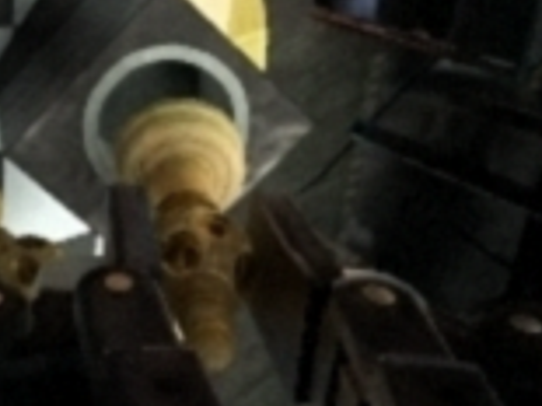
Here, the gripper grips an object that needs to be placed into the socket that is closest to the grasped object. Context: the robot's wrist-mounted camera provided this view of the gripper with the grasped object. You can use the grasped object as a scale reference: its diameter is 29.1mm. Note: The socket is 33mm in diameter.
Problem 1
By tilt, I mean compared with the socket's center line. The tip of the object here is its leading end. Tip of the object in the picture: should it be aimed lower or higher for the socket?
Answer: lower
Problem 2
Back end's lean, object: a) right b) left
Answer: b
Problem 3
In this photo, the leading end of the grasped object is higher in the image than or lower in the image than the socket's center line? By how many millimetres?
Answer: 4.1 mm lower
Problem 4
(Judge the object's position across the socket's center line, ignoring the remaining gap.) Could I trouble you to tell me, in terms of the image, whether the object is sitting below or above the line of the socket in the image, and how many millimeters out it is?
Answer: Below, 4.1 mm
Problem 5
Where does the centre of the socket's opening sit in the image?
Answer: (167,127)
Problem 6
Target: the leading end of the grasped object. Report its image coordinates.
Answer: (177,152)
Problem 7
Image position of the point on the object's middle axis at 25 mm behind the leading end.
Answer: (189,209)
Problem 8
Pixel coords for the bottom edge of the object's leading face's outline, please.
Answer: (174,206)
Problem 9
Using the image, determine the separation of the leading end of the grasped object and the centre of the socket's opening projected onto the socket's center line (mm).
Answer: 6.2
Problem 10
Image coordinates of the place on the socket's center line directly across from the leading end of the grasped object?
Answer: (173,135)
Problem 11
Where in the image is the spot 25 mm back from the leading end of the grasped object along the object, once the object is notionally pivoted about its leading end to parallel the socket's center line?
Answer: (206,191)
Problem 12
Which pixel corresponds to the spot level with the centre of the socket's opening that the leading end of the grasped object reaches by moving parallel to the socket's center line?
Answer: (171,143)
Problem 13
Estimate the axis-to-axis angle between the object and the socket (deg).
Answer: 12
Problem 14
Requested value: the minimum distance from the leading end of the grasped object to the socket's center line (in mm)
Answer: 4.3
